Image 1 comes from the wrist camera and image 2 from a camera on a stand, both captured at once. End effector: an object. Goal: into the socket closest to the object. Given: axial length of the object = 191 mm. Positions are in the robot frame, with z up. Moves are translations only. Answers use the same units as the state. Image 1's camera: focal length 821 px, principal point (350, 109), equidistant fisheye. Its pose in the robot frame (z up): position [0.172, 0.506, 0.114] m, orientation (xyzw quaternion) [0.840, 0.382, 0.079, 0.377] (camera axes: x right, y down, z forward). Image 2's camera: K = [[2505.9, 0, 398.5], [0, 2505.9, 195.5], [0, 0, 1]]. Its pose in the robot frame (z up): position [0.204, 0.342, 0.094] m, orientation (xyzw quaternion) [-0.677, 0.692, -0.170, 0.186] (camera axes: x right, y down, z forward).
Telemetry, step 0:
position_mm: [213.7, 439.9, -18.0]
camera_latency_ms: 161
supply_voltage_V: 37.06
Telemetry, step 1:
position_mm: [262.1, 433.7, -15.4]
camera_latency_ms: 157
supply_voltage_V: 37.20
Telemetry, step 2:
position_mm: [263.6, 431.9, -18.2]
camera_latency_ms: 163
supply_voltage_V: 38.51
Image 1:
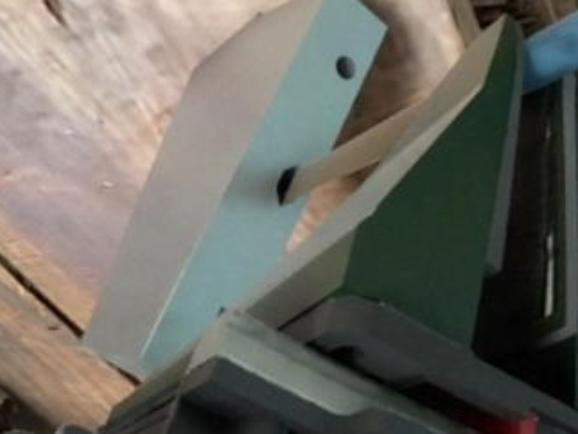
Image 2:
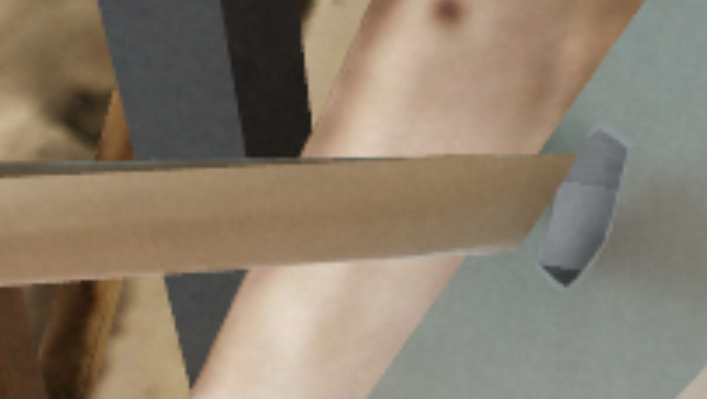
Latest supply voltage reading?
38.51 V
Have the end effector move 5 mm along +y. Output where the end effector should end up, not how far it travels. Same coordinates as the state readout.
[263.6, 436.9, -18.2]
